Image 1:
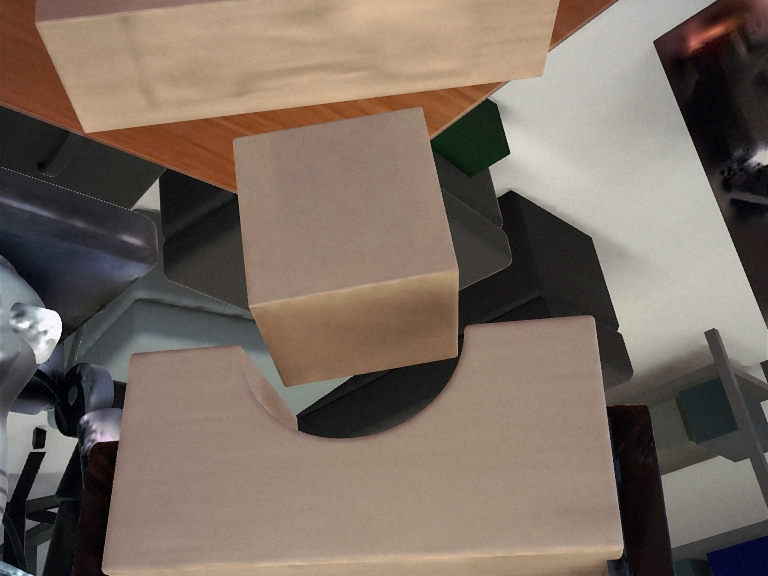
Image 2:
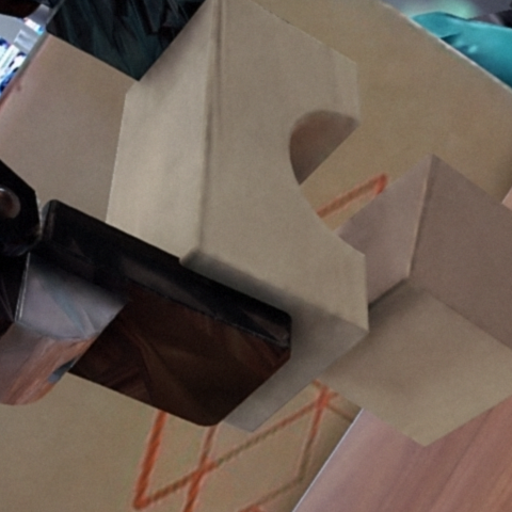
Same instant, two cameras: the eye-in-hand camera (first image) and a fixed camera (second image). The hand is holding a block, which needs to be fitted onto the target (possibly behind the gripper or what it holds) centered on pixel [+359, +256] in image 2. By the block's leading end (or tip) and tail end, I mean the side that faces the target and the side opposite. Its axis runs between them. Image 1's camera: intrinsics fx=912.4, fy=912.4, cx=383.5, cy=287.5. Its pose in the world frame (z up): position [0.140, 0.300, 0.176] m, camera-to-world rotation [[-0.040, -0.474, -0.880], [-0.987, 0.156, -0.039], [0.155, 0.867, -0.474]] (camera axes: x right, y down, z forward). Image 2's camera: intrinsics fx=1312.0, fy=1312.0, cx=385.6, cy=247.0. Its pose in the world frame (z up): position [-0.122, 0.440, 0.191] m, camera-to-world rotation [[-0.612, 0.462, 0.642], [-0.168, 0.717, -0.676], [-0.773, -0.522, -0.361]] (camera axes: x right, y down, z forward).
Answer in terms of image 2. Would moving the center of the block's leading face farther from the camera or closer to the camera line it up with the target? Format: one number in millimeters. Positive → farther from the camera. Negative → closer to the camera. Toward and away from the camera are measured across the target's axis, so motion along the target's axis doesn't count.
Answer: -2.7
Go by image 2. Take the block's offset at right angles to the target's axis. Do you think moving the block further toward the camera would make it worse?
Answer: No
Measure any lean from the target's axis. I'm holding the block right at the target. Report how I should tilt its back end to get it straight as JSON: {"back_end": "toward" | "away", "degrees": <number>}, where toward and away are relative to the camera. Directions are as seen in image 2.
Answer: {"back_end": "away", "degrees": 7}
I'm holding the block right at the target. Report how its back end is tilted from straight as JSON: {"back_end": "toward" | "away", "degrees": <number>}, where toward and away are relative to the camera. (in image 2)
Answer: {"back_end": "toward", "degrees": 7}
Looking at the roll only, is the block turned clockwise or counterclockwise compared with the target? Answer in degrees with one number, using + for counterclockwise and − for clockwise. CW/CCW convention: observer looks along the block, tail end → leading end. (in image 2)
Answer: 7
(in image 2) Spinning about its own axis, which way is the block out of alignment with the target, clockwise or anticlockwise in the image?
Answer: It's out anticlockwise.
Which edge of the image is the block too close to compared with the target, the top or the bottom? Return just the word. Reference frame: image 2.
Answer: bottom
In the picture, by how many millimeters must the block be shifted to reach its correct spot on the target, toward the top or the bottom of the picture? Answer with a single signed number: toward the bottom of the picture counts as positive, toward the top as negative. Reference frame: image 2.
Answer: -2.1 mm
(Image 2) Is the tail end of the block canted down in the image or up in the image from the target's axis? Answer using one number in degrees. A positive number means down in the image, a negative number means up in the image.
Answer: 6
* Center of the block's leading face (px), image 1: (373, 375)
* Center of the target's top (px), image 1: (363, 336)
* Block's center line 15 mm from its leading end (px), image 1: (373, 479)
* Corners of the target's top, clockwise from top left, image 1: (245, 307), (461, 270), (460, 359), (283, 390)
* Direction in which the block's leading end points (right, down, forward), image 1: [-0.01, -0.89, 0.46]
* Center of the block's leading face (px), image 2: (309, 238)
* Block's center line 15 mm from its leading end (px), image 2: (231, 198)
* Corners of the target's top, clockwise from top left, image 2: (321, 238), (431, 146), (405, 277), (287, 366)
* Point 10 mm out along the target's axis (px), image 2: (310, 223)
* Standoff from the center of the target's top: 7.9 mm
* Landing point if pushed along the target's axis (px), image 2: (347, 263)
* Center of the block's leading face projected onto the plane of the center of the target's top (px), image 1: (365, 325)
